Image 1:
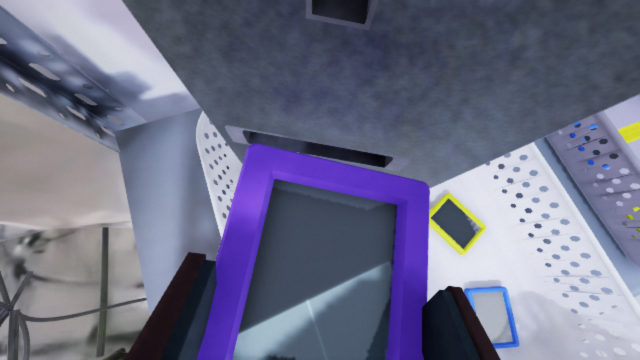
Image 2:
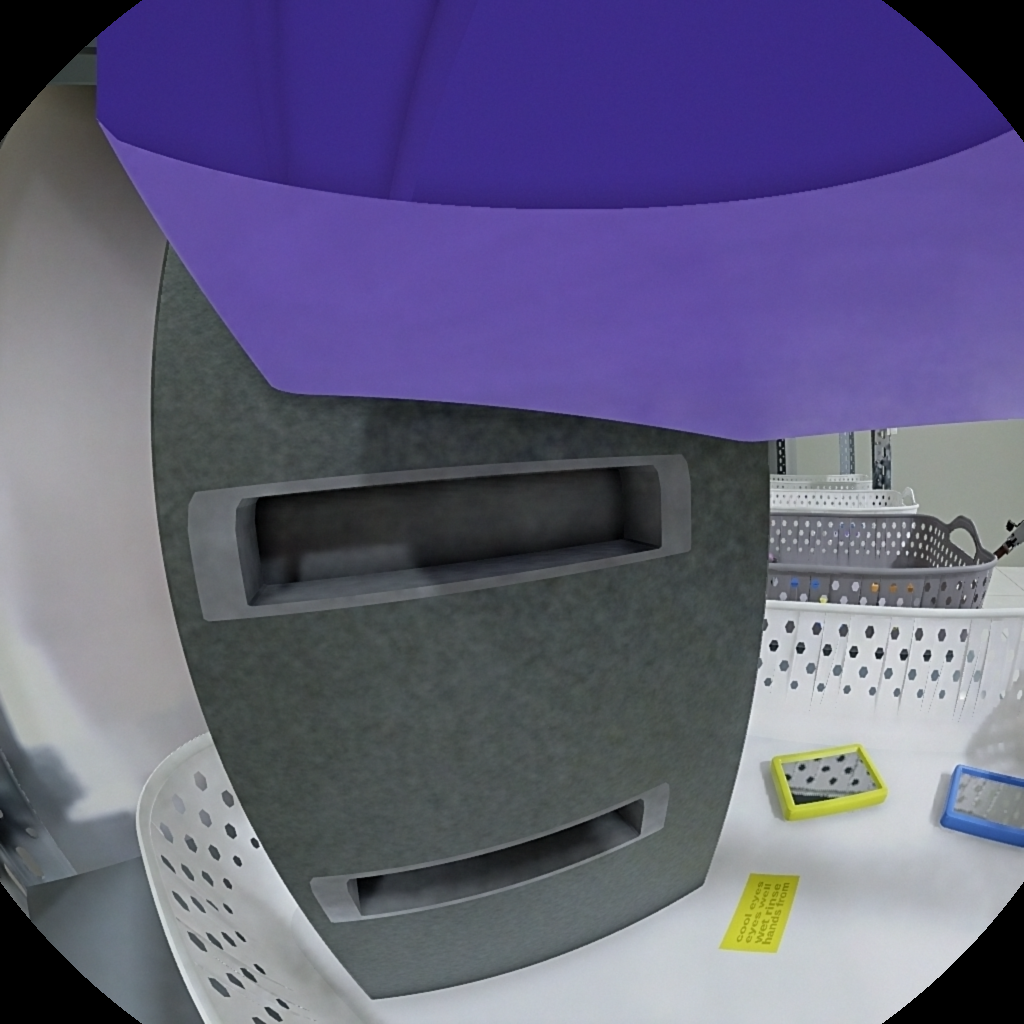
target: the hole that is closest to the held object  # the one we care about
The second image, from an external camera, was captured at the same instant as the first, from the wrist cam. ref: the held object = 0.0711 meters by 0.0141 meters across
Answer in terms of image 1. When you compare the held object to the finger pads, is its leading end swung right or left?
right
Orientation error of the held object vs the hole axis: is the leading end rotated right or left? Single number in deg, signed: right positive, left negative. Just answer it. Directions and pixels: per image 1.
0.0
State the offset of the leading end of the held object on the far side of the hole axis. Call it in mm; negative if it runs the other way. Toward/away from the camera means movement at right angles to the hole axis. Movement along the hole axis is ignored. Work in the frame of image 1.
-22
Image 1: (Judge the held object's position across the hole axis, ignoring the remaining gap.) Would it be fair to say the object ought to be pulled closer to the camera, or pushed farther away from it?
pushed
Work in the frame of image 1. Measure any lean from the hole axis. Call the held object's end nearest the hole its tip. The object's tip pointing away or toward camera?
away
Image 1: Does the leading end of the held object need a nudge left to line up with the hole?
yes
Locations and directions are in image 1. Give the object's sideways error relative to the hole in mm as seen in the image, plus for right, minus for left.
+11 mm
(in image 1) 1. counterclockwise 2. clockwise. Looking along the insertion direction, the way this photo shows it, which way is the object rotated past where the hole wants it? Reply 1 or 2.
2
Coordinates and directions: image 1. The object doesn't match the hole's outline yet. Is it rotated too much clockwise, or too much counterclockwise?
It's rotated too much clockwise.
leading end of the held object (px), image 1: x=340, y=167
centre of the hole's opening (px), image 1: x=317, y=149
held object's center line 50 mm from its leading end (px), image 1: x=319, y=306
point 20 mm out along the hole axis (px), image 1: x=310, y=188
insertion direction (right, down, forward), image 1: [0.16, -0.95, 0.26]
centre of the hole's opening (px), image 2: x=474, y=528
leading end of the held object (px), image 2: x=567, y=363
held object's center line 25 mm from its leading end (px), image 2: x=699, y=290
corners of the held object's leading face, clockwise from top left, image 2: x=296, y=282, x=742, y=364, x=745, y=442, x=279, y=395
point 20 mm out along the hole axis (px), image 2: x=521, y=550
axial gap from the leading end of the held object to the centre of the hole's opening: 15 mm
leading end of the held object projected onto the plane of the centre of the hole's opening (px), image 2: x=525, y=383
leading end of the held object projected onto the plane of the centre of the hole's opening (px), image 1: x=345, y=133
